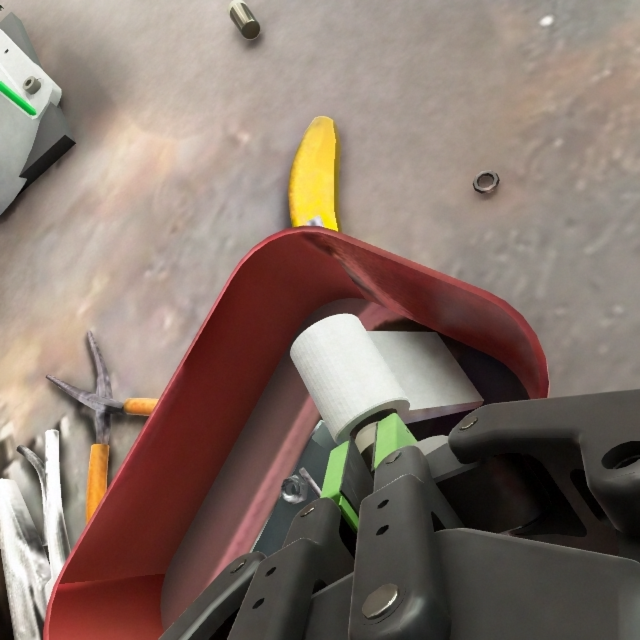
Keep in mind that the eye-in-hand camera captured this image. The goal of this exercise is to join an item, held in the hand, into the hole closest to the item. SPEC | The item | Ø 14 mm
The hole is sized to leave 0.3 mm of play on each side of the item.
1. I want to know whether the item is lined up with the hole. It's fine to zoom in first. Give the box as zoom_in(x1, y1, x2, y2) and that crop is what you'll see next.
zoom_in(330, 380, 440, 490)
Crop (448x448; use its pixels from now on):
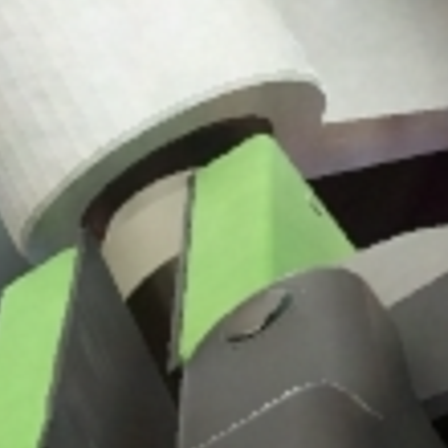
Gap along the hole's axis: 2.4 mm
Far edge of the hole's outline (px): [192, 206]
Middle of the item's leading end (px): [169, 207]
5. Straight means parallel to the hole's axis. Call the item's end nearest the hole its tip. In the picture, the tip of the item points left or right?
right
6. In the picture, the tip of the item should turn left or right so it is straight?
left
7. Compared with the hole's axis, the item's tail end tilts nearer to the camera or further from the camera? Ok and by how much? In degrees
Nearer, 6°
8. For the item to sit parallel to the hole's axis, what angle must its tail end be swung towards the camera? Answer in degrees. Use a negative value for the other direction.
-6
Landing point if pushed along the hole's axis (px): [154, 180]
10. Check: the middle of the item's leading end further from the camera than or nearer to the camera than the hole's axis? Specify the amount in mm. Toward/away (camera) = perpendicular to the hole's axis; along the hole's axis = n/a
Nearer, 2.4 mm
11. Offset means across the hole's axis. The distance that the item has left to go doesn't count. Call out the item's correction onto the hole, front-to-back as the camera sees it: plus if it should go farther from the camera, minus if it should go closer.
+2.4 mm
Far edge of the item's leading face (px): [186, 237]
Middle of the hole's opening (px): [177, 179]
